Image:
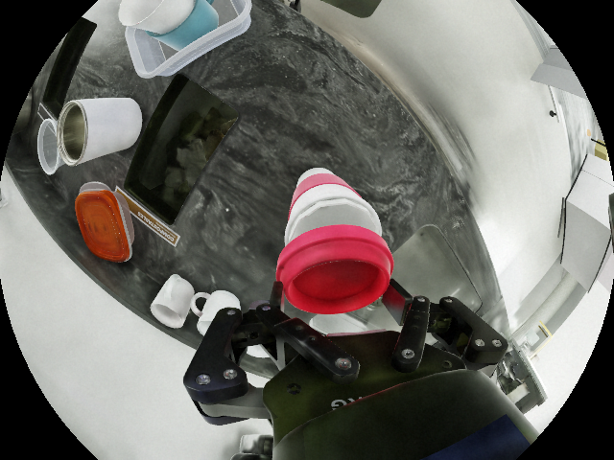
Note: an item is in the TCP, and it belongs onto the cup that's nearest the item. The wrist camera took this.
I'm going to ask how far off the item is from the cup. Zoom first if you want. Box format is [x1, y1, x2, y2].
[240, 150, 420, 330]
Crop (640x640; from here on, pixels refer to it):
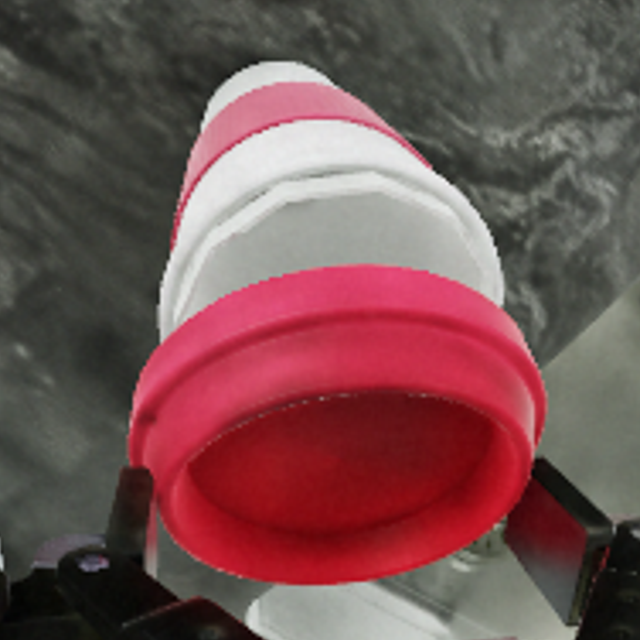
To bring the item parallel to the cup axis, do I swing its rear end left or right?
right
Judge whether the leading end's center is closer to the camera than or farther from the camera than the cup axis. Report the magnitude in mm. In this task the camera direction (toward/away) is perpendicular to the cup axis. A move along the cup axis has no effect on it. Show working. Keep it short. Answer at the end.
Leading end at x=336, y=417, cup at x=342, y=342
Gap along the axis ≈ 21.7 mm
Pushed straight on, it lands at x=322, y=363
Its miss has a component of 14.7 px farther from the camera
Scale that way ≈ 3.36 px/mm
Offset = 14.7 / 3.36 = 4.4 mm
Answer: farther, 4.4 mm
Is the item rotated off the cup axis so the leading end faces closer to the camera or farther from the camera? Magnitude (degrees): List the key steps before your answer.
If it were straight, the item would be seen about 39° from end-on
It's seen about 53° from end-on
Its rear end leans 53 - 39 = 14° farther from the camera, so its leading end points closer to the camera
Answer: closer, 14°
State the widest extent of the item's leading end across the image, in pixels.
401 px
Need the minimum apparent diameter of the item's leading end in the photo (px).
251 px
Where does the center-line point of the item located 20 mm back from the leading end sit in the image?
x=346, y=493
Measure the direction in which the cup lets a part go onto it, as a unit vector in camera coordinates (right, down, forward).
[-0.05, -0.47, 0.88]
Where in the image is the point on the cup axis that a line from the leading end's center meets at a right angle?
x=358, y=395
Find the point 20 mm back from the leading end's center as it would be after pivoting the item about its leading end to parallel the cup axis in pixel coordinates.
x=350, y=478
